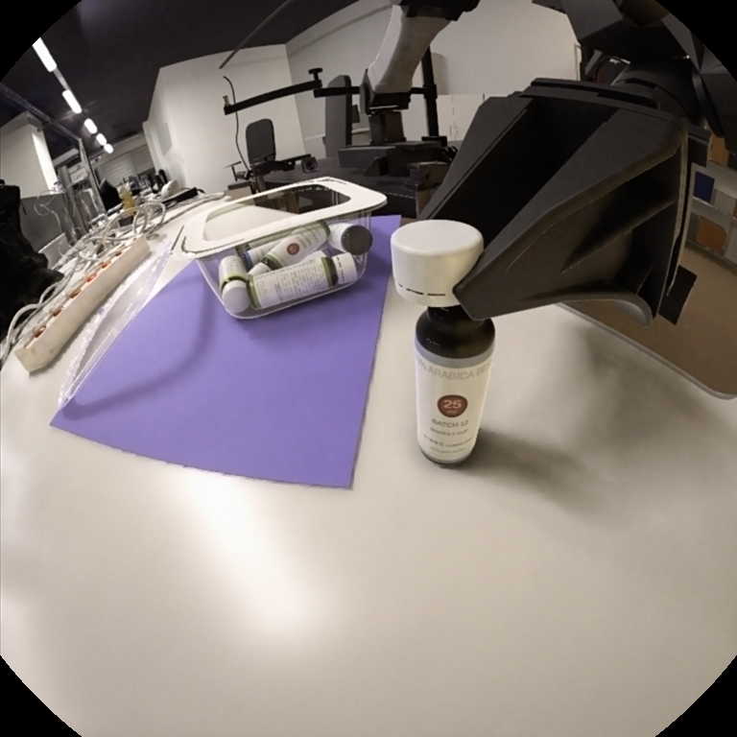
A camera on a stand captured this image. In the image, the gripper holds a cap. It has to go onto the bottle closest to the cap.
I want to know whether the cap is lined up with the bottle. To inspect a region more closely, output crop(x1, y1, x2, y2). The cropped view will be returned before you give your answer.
crop(370, 200, 530, 360)
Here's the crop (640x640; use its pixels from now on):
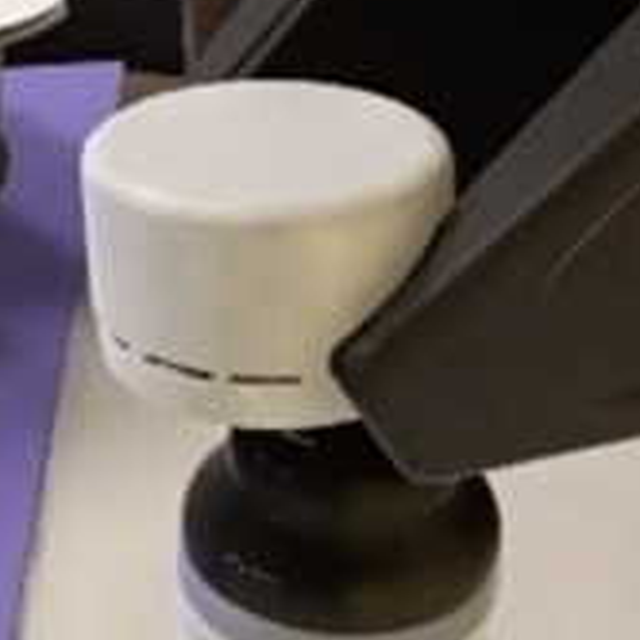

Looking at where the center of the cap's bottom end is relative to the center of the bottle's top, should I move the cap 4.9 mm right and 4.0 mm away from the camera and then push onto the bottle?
Yes. It's already straight, so go ahead.
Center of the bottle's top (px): [347, 400]
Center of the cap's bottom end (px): [271, 336]
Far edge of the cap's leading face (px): [275, 260]
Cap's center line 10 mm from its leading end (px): [267, 190]

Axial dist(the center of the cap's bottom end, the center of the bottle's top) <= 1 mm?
No
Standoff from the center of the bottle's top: 7.0 mm
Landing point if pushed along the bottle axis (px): [271, 430]
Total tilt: 0.8°
